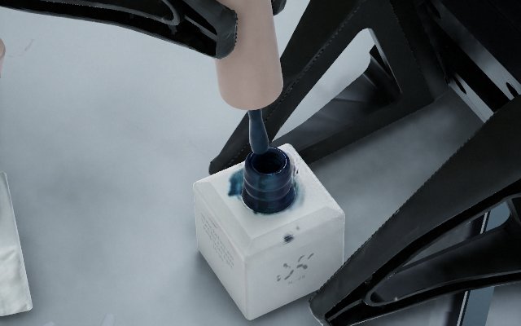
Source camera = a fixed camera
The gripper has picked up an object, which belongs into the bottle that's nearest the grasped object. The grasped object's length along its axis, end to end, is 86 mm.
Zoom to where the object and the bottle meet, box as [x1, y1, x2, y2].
[190, 60, 340, 210]
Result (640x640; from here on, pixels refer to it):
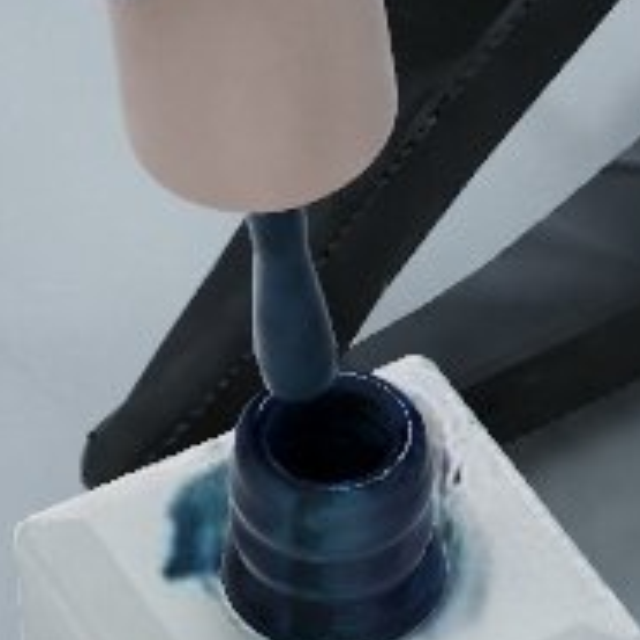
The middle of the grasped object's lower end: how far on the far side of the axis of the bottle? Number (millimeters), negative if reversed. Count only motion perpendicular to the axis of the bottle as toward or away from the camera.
+1
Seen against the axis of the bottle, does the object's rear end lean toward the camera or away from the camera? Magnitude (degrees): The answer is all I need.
5 degrees toward
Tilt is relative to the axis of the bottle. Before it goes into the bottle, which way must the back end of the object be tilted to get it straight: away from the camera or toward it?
The back end must be tilted 5° away from the camera.
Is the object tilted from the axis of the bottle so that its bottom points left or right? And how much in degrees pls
4 degrees right
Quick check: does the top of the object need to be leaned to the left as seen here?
No.
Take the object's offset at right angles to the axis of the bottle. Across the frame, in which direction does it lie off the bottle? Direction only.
left
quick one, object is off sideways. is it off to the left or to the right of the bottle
to the left
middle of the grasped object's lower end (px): (301, 383)
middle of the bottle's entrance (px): (330, 429)
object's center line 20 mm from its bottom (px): (268, 166)
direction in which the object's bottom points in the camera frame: [0.09, 0.61, 0.79]
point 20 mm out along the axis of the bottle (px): (325, 192)
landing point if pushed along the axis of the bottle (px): (301, 415)
